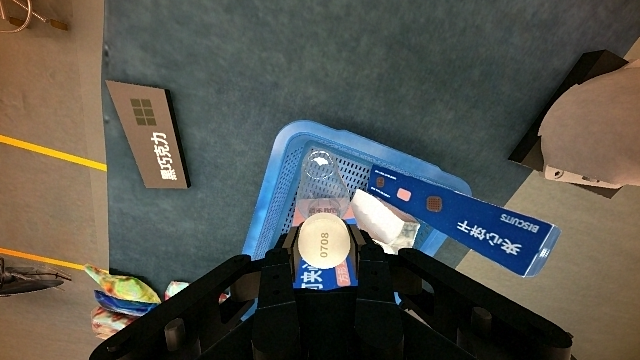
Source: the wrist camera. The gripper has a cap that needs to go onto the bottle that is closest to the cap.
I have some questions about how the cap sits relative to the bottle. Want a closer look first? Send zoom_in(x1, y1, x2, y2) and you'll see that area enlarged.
zoom_in(260, 160, 370, 270)
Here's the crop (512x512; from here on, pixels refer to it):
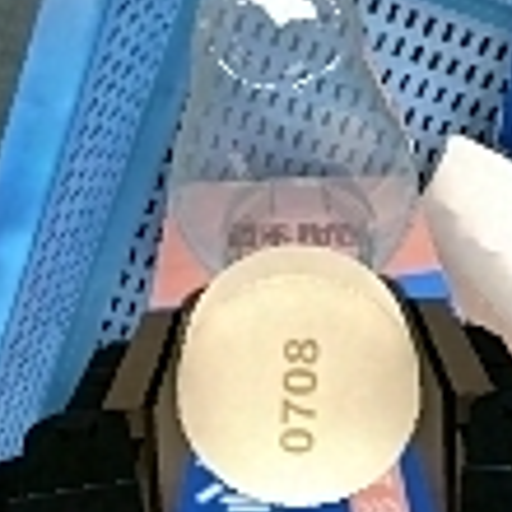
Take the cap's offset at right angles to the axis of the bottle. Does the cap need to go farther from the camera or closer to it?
Farther from the camera, by 10 mm.
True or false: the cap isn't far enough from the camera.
True
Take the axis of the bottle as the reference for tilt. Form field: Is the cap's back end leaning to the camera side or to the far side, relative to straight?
The back end leans 13° to the camera side.
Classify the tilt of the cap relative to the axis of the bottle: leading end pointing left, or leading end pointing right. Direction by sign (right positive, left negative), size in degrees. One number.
0
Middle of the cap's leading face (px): (296, 347)
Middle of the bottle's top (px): (302, 272)
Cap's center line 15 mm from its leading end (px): (299, 392)
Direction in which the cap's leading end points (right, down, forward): [0.00, -0.16, 0.99]
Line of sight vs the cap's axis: 25 deg
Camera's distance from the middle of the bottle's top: 19.3 cm
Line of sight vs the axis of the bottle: 33 deg
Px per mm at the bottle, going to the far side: 4.2
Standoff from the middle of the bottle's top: 37 mm
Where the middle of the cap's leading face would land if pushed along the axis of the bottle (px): (288, 231)
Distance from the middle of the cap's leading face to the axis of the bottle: 10 mm
